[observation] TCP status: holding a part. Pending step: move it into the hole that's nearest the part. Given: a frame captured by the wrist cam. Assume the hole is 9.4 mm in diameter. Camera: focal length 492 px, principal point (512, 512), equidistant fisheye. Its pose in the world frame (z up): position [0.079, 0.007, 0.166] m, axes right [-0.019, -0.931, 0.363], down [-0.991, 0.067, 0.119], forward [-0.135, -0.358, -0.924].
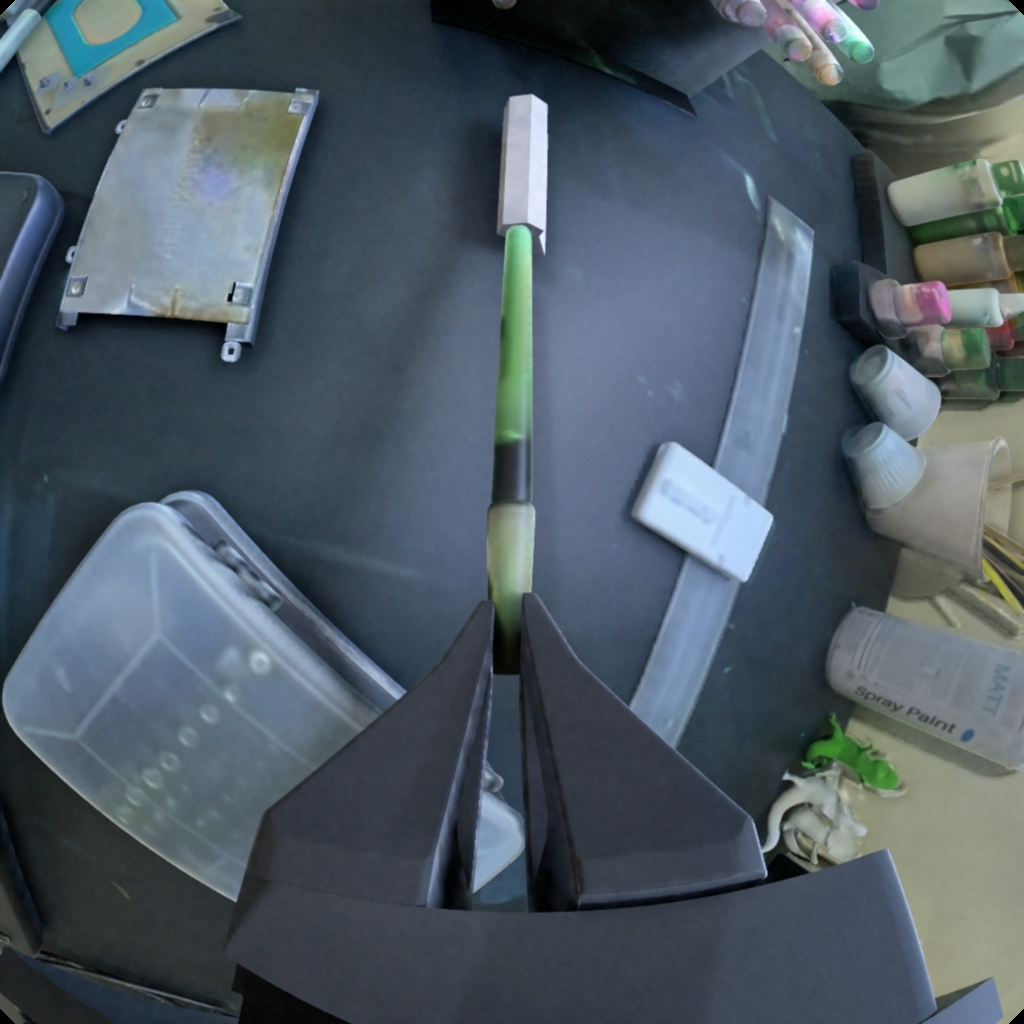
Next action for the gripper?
Tilt the part's rear end 19.6° away from the camera, pivoting on its leading end. Move the part 0.6 mm right and 8.3 mm away from the camera. Then guide it straight in.
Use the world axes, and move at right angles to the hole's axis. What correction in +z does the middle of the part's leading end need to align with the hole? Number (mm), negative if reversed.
-7.5
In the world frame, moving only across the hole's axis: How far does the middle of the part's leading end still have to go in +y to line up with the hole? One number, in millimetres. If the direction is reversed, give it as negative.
-3.5
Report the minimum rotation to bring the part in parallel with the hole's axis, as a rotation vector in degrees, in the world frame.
[-1, -18, 7]
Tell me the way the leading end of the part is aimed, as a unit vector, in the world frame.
[0.93, -0.17, -0.32]
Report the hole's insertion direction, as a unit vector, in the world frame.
[1.00, -0.06, 0.00]
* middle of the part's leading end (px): (518, 230)
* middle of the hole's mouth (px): (520, 232)
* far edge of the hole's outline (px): (520, 237)
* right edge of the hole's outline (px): (534, 232)
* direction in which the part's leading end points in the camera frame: [0.03, -0.97, 0.23]
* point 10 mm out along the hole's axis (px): (519, 258)
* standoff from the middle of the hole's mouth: 3.5 mm
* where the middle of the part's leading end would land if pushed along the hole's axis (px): (519, 221)
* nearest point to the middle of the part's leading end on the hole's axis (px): (520, 241)
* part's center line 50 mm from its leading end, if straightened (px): (513, 378)
